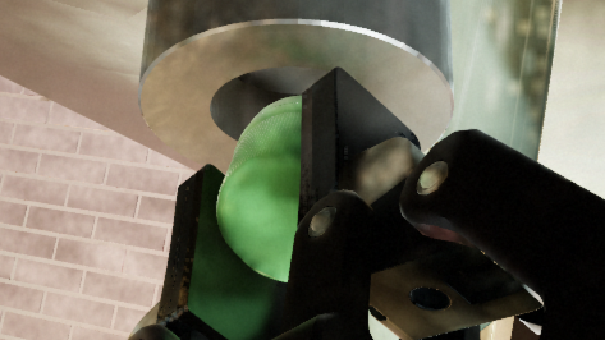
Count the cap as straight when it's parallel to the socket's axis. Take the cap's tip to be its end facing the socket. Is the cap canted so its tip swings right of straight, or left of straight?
Right
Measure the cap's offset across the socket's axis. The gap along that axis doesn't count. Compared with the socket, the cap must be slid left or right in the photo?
Left
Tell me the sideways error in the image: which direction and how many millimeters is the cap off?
Right, 3.2 mm
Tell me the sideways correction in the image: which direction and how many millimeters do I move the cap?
Left, 3.2 mm
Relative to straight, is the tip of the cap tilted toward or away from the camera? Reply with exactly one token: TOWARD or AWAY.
AWAY
